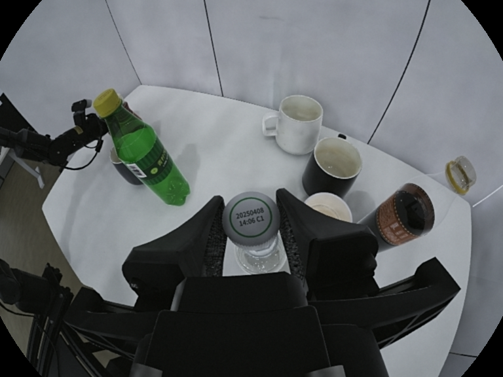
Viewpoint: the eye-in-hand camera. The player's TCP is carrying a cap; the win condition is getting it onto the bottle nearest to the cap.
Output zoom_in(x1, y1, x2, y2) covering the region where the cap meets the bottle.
zoom_in(210, 200, 310, 300)
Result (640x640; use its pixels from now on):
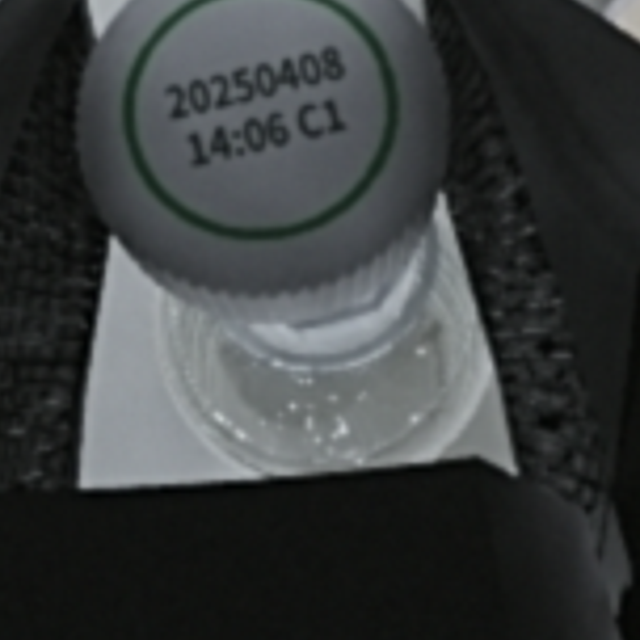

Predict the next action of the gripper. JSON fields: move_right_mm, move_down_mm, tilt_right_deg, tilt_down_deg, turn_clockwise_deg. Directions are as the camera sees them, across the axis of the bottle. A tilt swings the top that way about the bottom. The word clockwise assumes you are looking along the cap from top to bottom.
{"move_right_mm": 2.8, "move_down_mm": -2.4, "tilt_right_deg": 0, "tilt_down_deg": 0, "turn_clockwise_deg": 0}
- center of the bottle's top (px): [313, 225]
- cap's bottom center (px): [271, 157]
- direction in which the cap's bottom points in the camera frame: [0.07, 0.46, 0.89]

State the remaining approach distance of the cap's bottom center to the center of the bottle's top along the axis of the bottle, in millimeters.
Hard to tell from nearly end-on: about 32 to 48 mm. A side view would help.
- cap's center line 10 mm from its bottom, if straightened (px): [263, 122]
